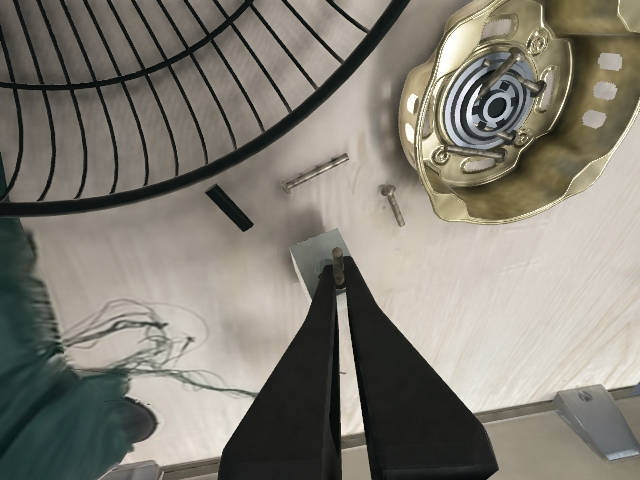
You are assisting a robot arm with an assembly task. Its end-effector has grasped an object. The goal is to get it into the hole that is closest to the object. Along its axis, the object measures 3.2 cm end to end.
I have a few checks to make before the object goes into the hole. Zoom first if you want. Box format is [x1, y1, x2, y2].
[290, 250, 390, 350]
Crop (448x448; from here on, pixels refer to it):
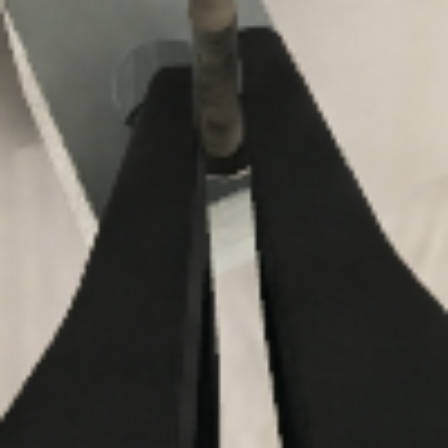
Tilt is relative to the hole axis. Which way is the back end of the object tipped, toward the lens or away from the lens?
Away from the lens
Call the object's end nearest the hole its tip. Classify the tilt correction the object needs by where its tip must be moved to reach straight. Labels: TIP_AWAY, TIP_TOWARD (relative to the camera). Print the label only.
TIP_AWAY
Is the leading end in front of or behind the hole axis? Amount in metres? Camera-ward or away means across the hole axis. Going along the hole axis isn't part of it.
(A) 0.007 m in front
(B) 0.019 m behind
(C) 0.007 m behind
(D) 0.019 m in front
A
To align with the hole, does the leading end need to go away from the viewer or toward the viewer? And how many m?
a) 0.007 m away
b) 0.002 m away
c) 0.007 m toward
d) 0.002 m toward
a
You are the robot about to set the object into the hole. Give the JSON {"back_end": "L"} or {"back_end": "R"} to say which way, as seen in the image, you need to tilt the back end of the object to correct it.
{"back_end": "R"}
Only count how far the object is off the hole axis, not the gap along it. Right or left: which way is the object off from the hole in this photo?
It's off to the right.
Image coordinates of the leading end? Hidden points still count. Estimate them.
(221, 146)
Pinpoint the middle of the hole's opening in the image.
(166, 89)
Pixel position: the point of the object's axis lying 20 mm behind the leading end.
(216, 69)
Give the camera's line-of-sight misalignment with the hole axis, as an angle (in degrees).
19°
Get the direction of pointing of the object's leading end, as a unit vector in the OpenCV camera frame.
[0.07, 0.43, 0.90]
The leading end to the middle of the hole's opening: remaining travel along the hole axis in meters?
0.004 m
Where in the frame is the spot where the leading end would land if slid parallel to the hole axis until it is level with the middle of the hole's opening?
(220, 158)
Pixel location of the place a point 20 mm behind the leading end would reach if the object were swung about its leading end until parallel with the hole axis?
(230, 77)
